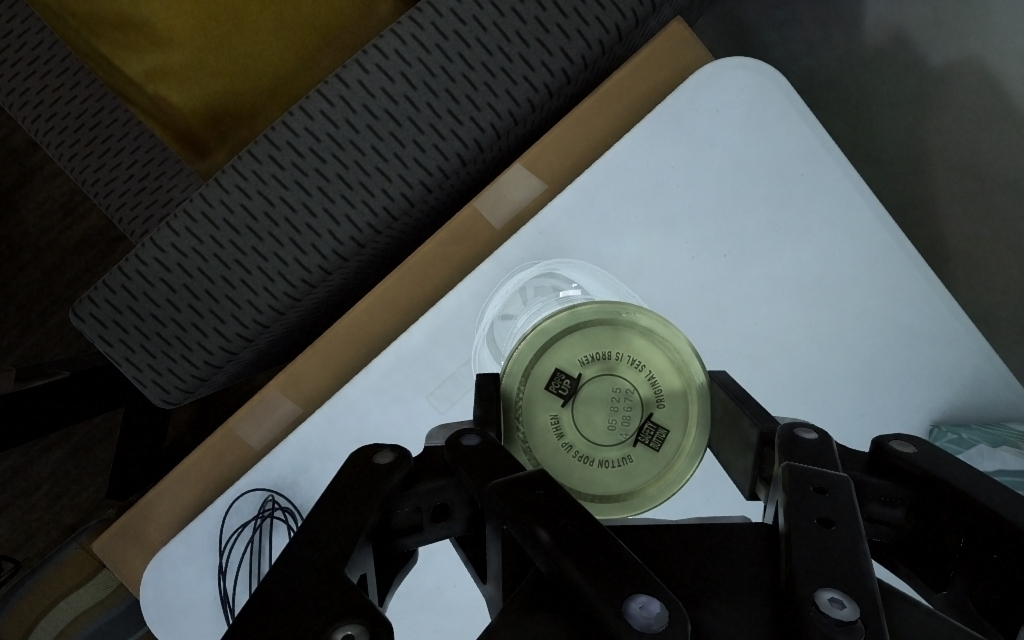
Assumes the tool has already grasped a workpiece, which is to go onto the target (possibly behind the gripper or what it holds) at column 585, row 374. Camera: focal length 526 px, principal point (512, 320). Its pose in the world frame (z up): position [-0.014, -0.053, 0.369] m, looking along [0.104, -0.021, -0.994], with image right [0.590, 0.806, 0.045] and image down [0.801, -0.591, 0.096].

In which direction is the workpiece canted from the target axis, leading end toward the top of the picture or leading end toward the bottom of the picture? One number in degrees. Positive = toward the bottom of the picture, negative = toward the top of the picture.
+5
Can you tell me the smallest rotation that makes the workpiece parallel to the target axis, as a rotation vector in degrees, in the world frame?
[3, 4, 0]
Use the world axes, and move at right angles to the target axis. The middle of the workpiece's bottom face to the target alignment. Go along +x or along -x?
-x
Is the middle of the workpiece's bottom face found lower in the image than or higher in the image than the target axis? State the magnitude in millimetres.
2.8 mm lower
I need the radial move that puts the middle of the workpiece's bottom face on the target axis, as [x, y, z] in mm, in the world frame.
[-0.9, 3.4, 0.0]
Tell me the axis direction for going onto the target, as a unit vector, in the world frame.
[0.00, 0.00, -1.00]
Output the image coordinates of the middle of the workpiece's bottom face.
(599, 405)
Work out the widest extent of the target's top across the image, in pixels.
154
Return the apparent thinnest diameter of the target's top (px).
148
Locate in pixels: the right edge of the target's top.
(662, 374)
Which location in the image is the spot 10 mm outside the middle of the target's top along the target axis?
(590, 380)
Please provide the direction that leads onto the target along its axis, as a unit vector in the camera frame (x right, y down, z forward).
[-0.04, -0.10, 0.99]
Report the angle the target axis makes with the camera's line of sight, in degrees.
15
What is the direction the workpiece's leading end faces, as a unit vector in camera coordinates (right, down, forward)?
[-0.05, 0.00, 1.00]
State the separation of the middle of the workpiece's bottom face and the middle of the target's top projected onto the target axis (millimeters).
34.8
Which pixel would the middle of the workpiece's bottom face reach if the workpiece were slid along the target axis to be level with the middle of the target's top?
(579, 381)
